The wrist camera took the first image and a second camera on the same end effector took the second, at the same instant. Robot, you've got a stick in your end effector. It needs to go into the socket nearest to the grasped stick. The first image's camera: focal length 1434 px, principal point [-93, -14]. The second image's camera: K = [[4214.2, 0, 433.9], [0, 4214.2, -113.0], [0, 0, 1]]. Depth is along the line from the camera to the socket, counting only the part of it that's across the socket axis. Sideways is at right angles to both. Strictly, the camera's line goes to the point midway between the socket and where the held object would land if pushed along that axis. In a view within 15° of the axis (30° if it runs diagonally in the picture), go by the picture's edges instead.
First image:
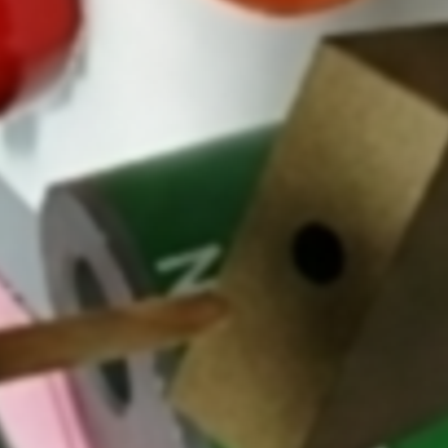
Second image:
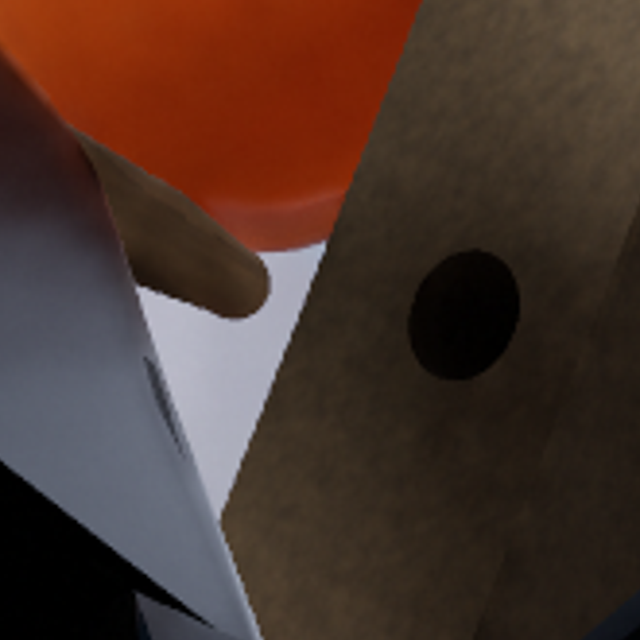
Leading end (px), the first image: [226, 309]
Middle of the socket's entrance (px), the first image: [317, 253]
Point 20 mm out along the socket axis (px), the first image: [215, 283]
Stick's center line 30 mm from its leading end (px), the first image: [47, 346]
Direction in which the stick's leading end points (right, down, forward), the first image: [0.72, 0.04, 0.69]
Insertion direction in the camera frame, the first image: [0.75, -0.04, 0.66]
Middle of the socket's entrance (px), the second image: [463, 315]
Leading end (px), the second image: [255, 295]
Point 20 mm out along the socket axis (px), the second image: [233, 211]
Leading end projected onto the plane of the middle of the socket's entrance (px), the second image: [452, 380]
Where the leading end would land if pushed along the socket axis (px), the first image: [312, 282]
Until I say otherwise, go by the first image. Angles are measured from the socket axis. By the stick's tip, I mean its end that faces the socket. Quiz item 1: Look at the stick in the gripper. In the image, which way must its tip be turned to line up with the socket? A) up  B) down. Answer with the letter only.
A
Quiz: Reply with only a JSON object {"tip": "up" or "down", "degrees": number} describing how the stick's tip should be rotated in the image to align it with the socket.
{"tip": "up", "degrees": 3}
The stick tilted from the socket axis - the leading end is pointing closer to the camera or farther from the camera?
Farther
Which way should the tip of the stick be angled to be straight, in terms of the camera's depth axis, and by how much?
Toward the camera, 3°
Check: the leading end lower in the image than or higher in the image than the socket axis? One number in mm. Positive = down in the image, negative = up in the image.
2.9
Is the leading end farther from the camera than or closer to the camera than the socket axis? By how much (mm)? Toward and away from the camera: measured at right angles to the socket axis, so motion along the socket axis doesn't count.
Farther, 2.0 mm
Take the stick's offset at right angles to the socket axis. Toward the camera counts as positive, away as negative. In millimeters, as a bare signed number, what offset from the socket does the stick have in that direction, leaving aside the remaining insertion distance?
-2.0
